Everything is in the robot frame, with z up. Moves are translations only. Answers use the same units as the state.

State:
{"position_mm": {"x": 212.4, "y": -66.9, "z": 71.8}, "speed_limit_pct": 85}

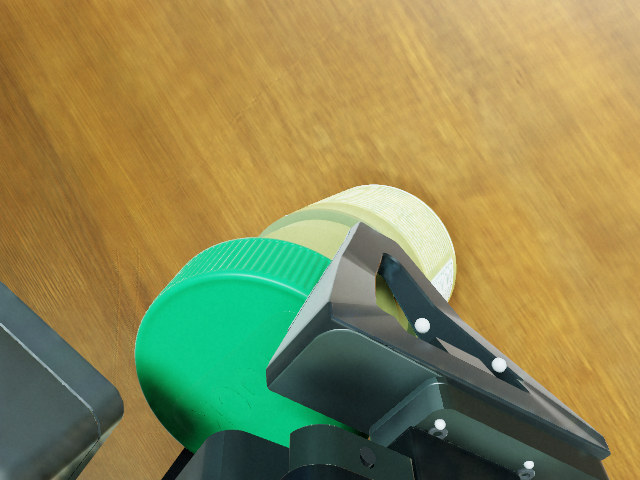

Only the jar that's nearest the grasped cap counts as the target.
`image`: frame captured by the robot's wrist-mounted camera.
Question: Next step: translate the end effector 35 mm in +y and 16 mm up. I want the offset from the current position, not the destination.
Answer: {"x": 0.0, "y": 35.0, "z": 16.0}
